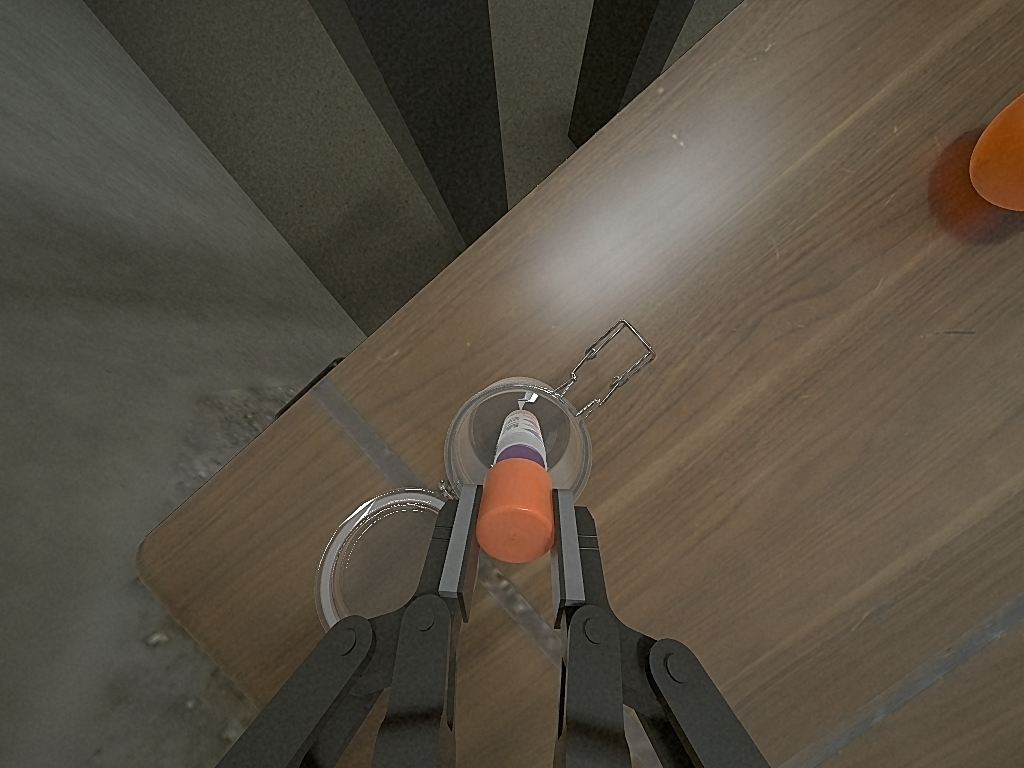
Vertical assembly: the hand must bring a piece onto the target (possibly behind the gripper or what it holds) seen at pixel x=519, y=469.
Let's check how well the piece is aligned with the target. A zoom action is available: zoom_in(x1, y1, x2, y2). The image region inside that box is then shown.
zoom_in(440, 390, 600, 550)
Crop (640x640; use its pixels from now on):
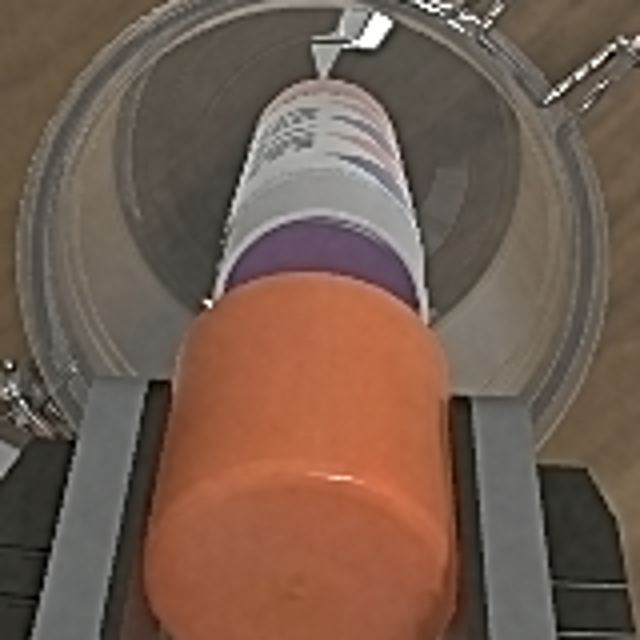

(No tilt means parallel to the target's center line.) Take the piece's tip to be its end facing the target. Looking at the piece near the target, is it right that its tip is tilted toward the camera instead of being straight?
Yes

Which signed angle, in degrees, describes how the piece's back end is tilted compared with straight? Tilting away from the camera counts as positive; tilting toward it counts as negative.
+22°

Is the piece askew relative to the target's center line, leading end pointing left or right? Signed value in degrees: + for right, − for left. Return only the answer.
1
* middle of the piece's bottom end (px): (311, 380)
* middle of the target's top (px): (319, 317)
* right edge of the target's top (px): (430, 322)
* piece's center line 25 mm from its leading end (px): (299, 594)
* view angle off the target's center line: 19°
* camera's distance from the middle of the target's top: 15.5 cm
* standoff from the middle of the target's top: 18.9 mm
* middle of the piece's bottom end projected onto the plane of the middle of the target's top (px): (314, 318)
